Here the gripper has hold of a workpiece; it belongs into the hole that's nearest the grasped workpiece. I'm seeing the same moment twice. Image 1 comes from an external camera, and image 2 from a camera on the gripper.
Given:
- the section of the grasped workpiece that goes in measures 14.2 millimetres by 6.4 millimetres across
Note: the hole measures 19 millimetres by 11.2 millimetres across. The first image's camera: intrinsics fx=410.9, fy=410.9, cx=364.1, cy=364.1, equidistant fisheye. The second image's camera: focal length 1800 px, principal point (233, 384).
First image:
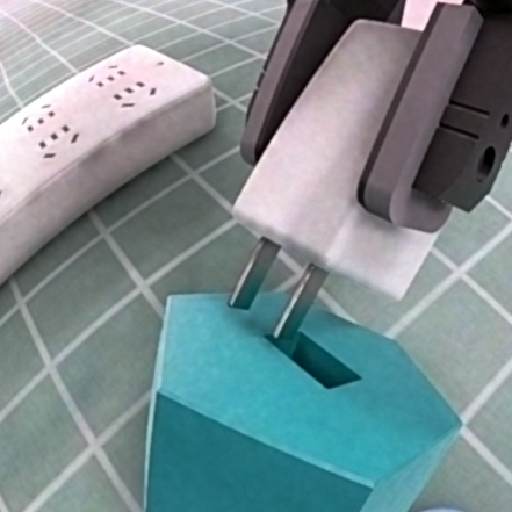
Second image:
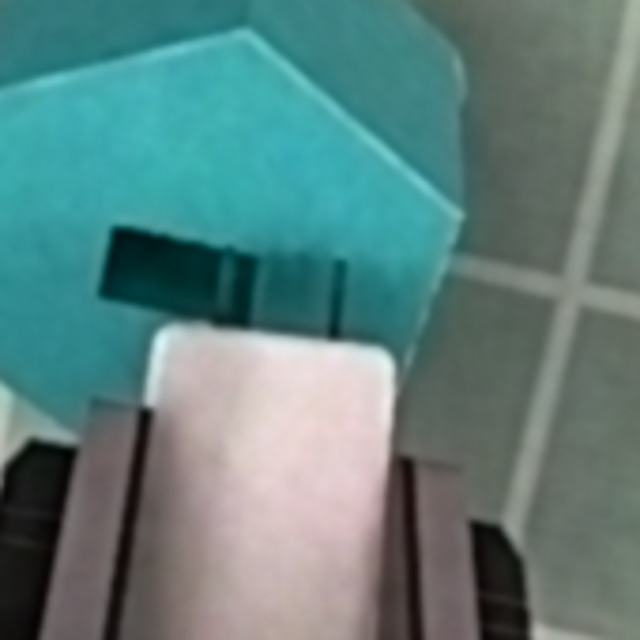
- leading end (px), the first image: (258, 322)
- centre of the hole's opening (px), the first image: (312, 356)
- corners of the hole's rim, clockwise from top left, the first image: (261, 335), (299, 330), (363, 378), (327, 389)
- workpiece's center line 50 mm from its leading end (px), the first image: (383, 105)
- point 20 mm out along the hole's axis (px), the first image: (349, 263)
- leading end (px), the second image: (283, 268)
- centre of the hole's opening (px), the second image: (183, 278)
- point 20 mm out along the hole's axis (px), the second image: (166, 387)
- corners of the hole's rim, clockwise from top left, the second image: (112, 222), (272, 258), (251, 331), (96, 297)
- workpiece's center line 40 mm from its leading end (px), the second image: (249, 569)
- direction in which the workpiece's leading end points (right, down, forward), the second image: [0.10, -0.81, 0.58]
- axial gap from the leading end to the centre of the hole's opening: 2 mm
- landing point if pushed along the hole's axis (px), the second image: (284, 257)
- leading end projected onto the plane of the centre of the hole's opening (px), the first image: (255, 332)
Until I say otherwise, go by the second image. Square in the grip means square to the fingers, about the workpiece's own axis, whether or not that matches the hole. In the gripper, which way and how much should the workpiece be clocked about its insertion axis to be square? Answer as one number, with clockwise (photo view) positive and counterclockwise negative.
7°
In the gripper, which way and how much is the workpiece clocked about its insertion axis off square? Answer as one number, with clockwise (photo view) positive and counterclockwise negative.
-7°
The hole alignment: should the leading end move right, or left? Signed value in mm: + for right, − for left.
-11
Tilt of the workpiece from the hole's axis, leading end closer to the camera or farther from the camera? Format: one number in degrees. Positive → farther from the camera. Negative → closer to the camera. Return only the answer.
-14
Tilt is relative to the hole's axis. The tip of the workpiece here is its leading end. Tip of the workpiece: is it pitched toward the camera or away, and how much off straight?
Toward, 14°
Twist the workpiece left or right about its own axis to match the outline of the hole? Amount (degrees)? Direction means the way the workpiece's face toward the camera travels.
right, 8°
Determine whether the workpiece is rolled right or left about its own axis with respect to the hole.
left
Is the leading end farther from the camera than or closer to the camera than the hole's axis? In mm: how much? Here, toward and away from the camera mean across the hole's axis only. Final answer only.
closer, 5 mm
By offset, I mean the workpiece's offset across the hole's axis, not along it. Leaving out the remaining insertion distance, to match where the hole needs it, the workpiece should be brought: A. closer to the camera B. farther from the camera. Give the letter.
B
